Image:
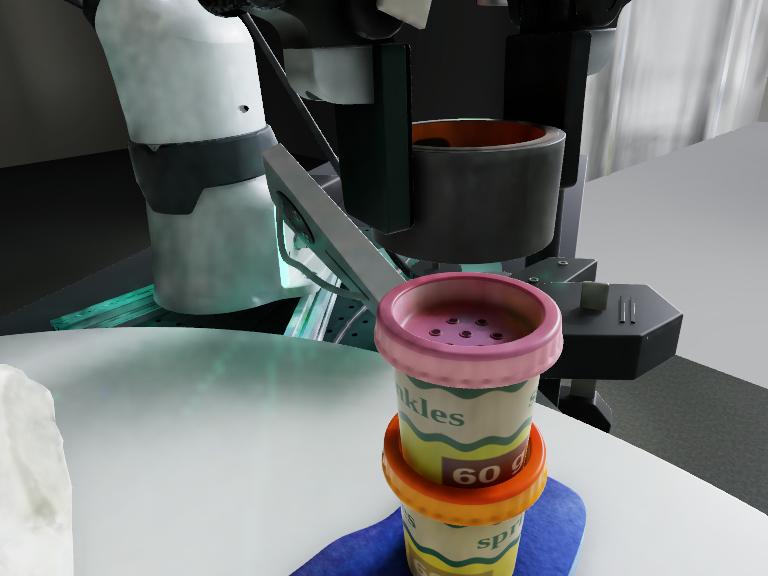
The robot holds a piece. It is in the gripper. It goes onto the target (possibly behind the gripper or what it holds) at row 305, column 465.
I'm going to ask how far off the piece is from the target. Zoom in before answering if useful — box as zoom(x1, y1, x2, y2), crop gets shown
zoom(310, 50, 690, 430)
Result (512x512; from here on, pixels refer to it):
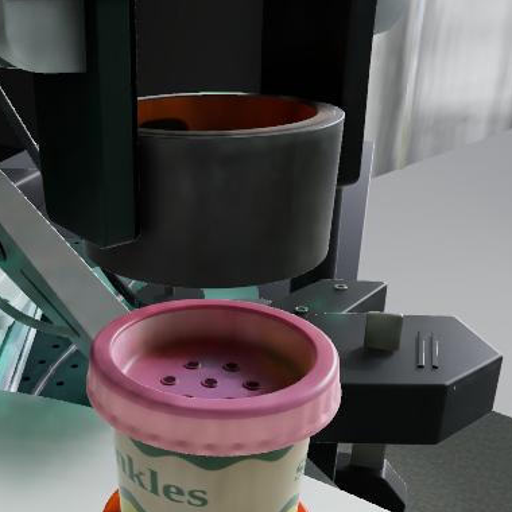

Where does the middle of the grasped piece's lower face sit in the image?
(202, 244)

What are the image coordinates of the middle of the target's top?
(209, 343)

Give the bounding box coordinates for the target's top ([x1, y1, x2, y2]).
[89, 295, 337, 409]

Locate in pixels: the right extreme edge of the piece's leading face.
(326, 245)

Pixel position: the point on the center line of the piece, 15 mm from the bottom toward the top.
(204, 168)

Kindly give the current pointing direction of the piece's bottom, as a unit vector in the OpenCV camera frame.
[0.04, 0.90, 0.44]

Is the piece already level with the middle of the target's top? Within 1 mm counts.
no

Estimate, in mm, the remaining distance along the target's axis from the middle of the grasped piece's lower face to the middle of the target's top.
20.1 mm

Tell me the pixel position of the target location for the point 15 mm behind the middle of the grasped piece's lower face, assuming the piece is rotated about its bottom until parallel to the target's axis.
(203, 167)

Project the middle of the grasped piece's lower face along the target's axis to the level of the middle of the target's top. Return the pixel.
(202, 336)

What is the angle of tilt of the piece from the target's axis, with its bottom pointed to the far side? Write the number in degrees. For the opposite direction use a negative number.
1

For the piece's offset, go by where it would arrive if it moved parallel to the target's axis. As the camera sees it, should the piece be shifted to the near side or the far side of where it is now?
the near side

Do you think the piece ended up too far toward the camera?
No

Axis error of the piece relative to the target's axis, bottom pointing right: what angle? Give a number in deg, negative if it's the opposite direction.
-1
